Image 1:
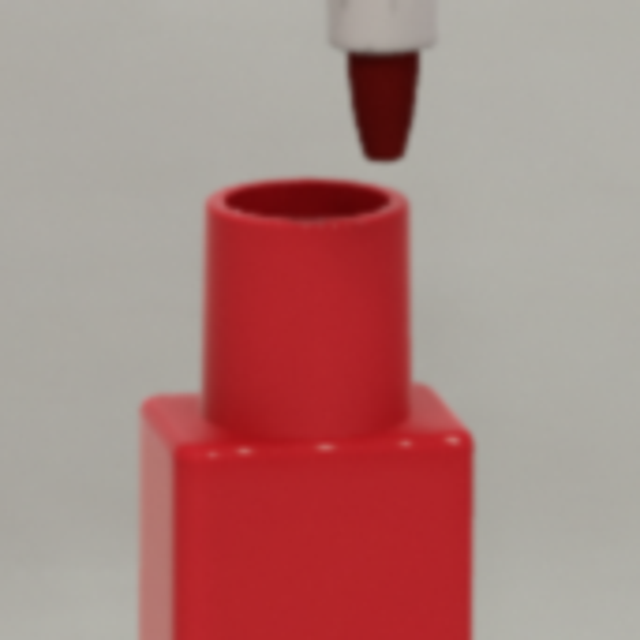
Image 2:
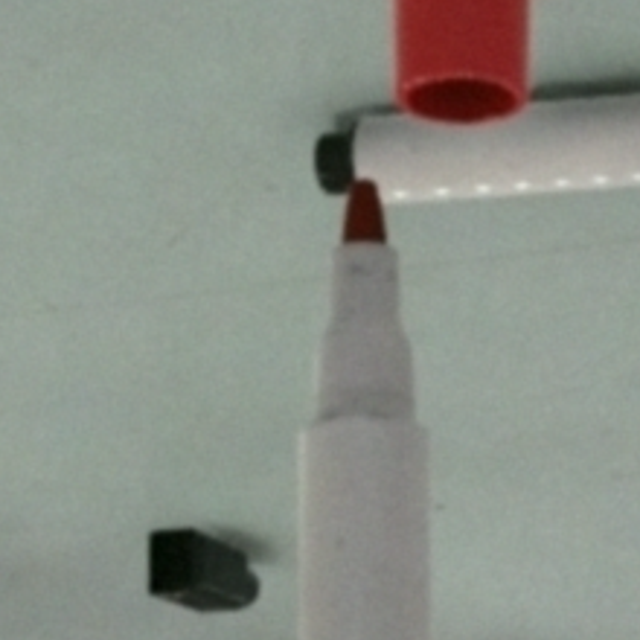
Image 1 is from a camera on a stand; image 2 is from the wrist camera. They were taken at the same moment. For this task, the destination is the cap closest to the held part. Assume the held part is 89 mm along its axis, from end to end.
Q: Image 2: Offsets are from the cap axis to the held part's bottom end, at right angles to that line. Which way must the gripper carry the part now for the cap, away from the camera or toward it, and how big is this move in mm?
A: Toward the camera, 6 mm.
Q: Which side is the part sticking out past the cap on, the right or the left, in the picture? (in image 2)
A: left
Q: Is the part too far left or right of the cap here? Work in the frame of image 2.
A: left
